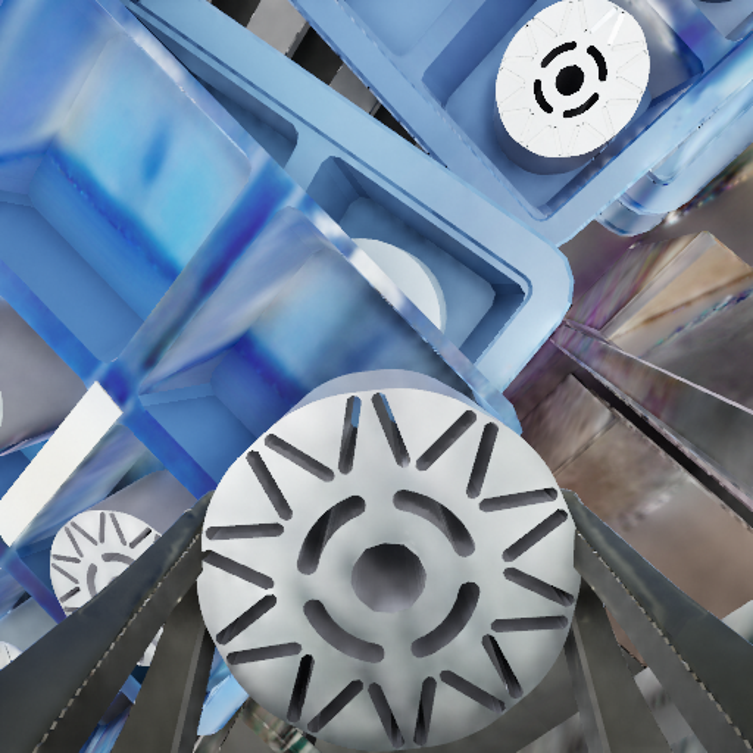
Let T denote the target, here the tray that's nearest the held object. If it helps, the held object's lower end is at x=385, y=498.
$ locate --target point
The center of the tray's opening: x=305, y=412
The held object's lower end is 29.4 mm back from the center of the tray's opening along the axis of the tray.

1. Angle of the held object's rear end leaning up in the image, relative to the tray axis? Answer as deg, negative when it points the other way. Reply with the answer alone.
6
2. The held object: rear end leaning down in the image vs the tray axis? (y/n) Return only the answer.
no
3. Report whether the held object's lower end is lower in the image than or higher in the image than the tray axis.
lower
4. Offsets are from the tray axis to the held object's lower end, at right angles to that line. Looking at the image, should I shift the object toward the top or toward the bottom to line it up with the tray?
Shift it toward the top of the image.
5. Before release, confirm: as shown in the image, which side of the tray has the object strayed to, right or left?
Right
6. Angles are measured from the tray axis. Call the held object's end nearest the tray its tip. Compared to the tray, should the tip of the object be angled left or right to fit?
Right.
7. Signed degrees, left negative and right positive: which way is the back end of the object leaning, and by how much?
+13°
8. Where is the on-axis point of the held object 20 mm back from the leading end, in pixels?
x=386, y=529
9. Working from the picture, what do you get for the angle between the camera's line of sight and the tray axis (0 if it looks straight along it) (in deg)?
28
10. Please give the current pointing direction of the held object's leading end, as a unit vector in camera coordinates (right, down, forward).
[0.00, -0.11, 0.99]
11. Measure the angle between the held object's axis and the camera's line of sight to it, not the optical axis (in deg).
22
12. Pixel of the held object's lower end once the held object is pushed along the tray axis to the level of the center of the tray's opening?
x=402, y=458
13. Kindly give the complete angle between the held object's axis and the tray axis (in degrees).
14
